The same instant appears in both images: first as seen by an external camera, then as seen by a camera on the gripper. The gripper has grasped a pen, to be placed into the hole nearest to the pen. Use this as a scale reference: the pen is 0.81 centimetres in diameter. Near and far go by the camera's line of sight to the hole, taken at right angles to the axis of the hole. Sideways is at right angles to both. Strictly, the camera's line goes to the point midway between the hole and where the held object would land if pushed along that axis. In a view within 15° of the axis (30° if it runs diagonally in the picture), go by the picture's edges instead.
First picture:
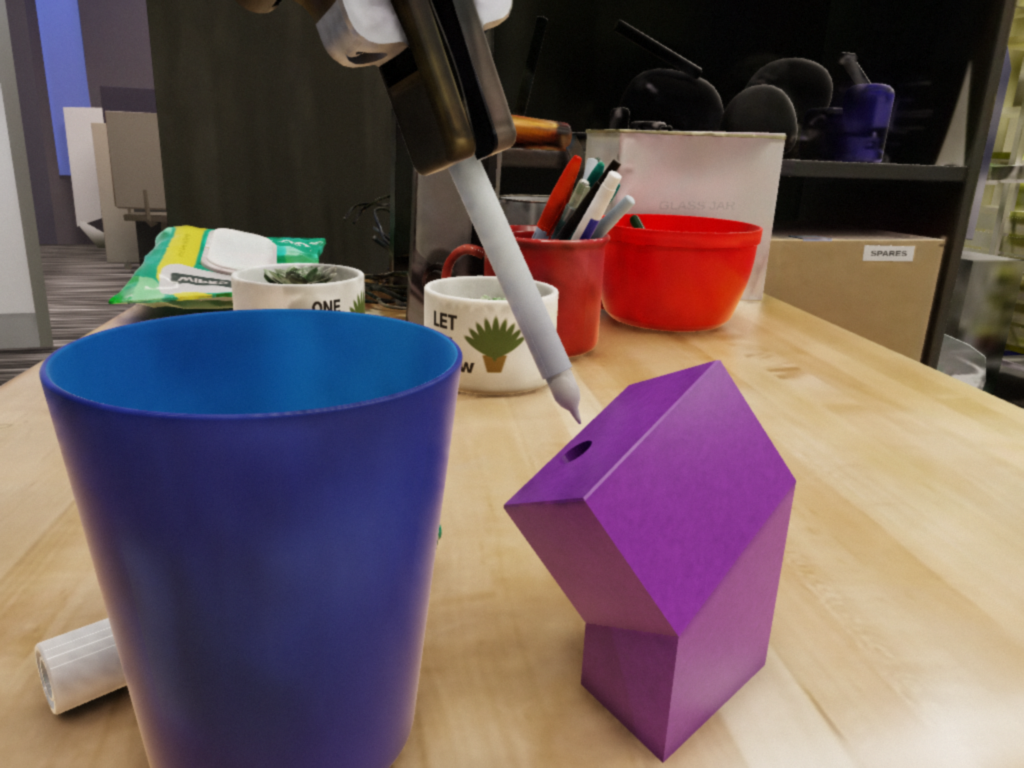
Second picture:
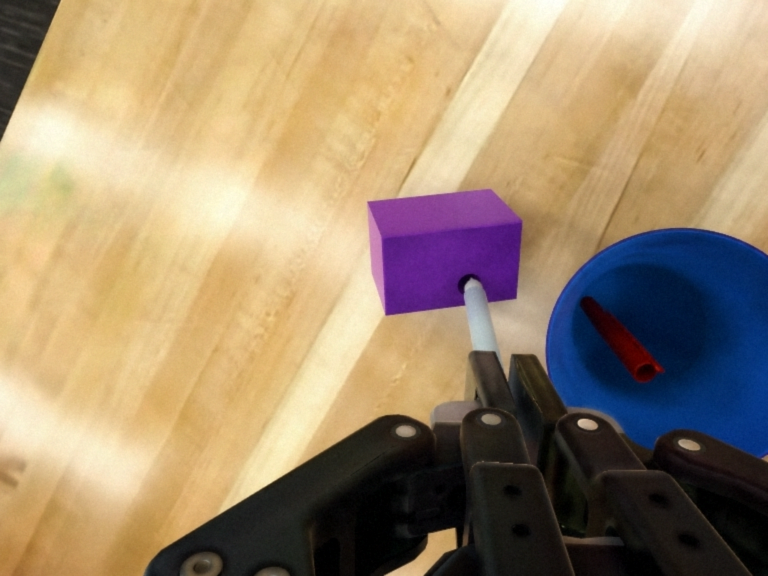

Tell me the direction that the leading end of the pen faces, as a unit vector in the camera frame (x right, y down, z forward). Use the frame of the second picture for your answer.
[0.03, -0.48, 0.88]
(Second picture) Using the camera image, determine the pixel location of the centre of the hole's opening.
[469, 284]
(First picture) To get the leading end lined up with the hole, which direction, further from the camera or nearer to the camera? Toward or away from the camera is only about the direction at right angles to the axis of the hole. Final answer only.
further
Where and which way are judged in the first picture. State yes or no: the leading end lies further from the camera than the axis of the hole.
no
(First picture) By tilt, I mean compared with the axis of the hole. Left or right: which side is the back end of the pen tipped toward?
Right
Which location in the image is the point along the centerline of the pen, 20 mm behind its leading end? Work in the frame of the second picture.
[476, 303]
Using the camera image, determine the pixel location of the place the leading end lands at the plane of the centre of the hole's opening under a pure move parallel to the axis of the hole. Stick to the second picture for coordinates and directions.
[466, 270]
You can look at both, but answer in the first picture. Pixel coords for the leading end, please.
[580, 423]
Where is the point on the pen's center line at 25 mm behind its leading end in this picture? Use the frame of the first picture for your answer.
[539, 332]
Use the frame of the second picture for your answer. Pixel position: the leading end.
[471, 278]
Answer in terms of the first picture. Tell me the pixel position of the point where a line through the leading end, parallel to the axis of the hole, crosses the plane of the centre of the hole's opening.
[594, 445]
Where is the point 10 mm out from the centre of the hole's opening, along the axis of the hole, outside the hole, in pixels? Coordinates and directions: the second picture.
[476, 296]
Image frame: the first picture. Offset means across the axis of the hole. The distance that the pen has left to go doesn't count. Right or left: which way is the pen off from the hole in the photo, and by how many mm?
Right, 5 mm
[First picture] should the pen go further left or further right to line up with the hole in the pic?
further left
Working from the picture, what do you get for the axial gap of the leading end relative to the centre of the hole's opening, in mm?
7
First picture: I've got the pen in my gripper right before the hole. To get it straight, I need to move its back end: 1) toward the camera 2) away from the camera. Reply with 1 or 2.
1
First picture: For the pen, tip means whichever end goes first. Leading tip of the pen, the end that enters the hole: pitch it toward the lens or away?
Away
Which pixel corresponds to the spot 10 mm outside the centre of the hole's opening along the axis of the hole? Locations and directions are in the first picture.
[554, 421]
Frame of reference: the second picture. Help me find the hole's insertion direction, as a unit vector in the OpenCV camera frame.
[-0.17, -0.48, 0.86]
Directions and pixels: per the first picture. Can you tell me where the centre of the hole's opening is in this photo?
[575, 452]
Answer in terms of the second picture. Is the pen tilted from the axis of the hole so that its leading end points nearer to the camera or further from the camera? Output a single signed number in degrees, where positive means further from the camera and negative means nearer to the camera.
6
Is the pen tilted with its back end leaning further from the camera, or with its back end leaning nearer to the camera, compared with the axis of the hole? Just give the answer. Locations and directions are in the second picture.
nearer
